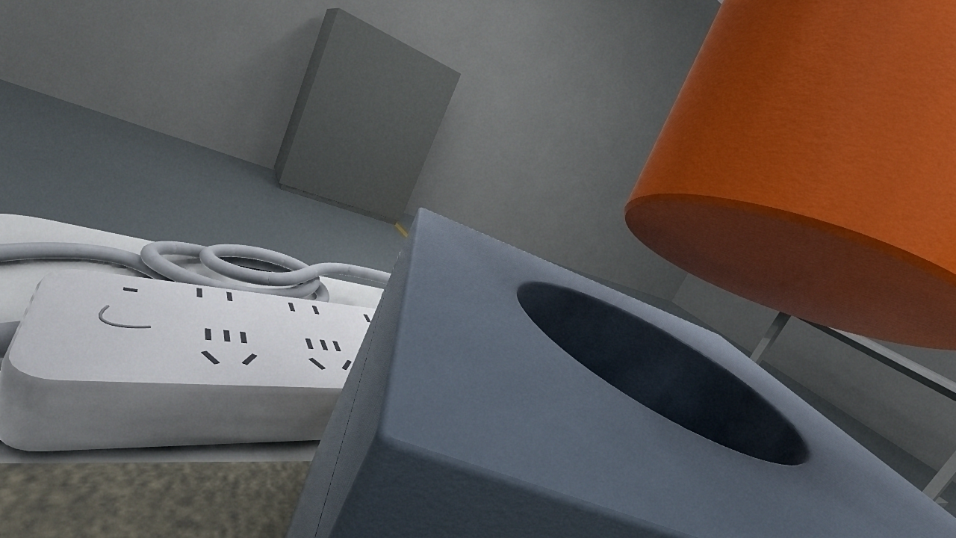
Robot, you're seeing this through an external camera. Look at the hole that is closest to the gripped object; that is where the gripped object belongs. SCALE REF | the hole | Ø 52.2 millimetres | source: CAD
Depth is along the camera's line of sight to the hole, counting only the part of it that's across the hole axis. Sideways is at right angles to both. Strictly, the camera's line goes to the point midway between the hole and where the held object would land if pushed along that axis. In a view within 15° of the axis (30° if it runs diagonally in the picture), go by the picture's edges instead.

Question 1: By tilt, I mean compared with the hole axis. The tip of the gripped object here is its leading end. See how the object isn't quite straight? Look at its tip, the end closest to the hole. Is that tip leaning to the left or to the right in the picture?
Right
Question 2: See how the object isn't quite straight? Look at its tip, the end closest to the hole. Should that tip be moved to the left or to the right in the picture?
Left
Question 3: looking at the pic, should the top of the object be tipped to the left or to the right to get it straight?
right
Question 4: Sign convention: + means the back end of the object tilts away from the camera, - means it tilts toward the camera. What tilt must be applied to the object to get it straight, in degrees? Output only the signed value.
-15
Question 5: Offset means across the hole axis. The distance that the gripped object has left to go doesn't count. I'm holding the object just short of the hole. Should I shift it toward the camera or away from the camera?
I should shift it away from the camera.
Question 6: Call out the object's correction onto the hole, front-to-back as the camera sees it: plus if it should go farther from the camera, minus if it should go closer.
+6.3 mm
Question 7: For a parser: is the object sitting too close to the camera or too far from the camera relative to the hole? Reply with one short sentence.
It is too close to the camera.
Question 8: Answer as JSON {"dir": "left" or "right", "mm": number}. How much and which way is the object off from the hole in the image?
{"dir": "right", "mm": 9.8}
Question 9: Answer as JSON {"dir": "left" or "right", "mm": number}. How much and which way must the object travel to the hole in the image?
{"dir": "left", "mm": 9.8}
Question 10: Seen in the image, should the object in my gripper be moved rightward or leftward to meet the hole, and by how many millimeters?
Leftward, 9.8 mm
